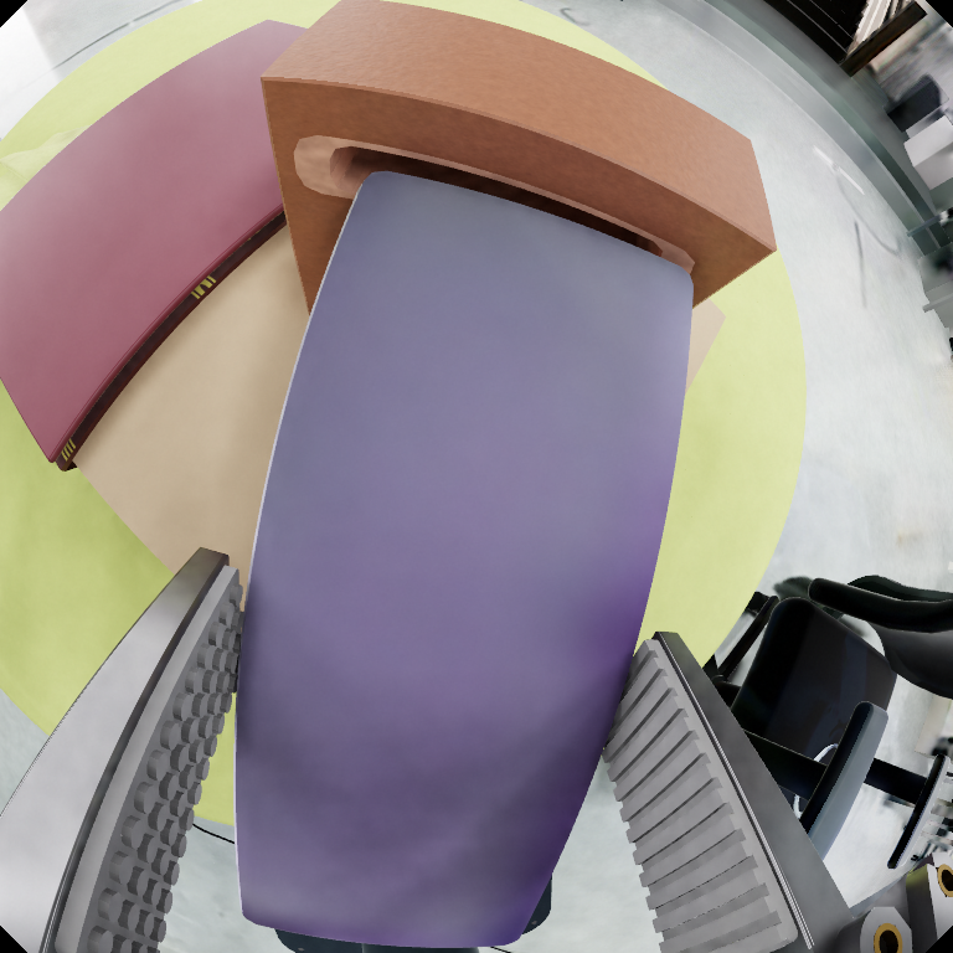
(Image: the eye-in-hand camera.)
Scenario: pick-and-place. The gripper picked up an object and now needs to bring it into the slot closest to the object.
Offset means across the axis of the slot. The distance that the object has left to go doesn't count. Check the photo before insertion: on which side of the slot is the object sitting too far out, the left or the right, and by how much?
The right, 7.2 mm
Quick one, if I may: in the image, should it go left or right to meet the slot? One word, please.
left
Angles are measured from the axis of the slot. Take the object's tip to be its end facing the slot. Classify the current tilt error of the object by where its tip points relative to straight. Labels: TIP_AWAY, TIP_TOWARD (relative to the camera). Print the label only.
TIP_TOWARD
